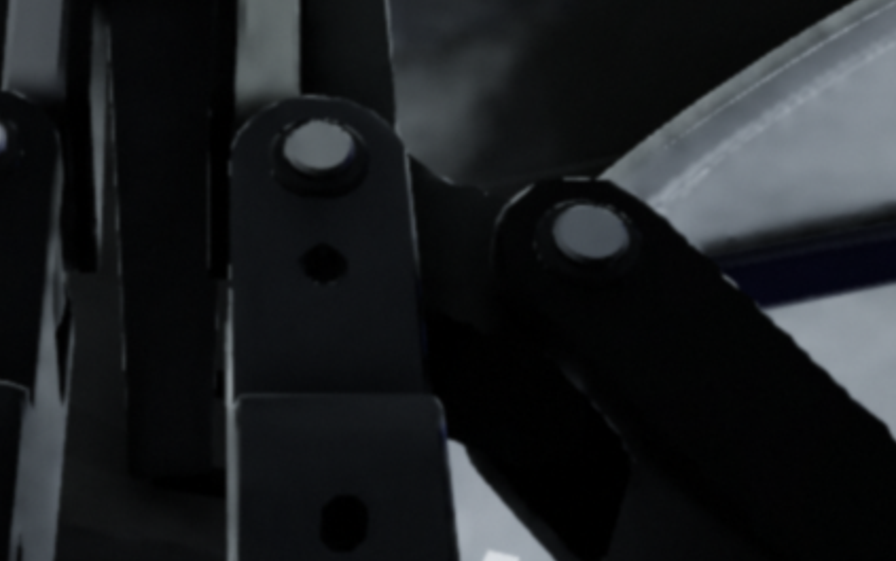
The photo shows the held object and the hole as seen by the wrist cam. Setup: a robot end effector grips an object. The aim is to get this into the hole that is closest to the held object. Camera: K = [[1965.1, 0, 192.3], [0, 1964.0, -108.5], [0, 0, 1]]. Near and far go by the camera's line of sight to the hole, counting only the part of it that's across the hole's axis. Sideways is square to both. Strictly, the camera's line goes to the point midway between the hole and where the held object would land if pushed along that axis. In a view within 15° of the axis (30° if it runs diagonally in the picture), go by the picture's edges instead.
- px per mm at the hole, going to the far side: 7.0

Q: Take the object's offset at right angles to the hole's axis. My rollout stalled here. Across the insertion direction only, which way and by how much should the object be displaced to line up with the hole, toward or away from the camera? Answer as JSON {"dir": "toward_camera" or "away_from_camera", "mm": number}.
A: {"dir": "away_from_camera", "mm": 2.0}

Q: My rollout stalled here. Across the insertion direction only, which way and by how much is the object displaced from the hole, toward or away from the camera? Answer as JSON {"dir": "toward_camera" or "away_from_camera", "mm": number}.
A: {"dir": "toward_camera", "mm": 2.0}

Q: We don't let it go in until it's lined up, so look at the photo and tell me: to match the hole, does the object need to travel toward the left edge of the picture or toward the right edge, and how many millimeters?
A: Toward the right edge, 3.1 mm

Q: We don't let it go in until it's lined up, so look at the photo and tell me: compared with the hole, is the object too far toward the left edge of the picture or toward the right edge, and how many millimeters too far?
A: Toward the left edge, 3.1 mm
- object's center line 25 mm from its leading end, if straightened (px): [227, 351]
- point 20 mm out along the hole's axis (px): [242, 385]

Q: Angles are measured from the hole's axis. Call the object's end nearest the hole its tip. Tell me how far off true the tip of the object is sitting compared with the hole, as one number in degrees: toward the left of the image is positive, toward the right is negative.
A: -13.7°

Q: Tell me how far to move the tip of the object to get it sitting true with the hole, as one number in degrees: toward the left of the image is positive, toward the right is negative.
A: 13.7°
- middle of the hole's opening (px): [195, 478]
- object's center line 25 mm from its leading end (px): [169, 348]
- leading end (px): [169, 472]

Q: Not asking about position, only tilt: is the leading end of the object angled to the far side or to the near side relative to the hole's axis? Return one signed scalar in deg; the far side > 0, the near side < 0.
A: 6.3

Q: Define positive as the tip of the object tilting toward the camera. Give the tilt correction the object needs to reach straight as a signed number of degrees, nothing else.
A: 6.3
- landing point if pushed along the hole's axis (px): [166, 479]

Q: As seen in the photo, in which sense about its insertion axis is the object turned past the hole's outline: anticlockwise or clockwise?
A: anticlockwise

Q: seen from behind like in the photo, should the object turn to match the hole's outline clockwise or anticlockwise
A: clockwise
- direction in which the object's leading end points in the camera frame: [0.00, 0.75, 0.67]
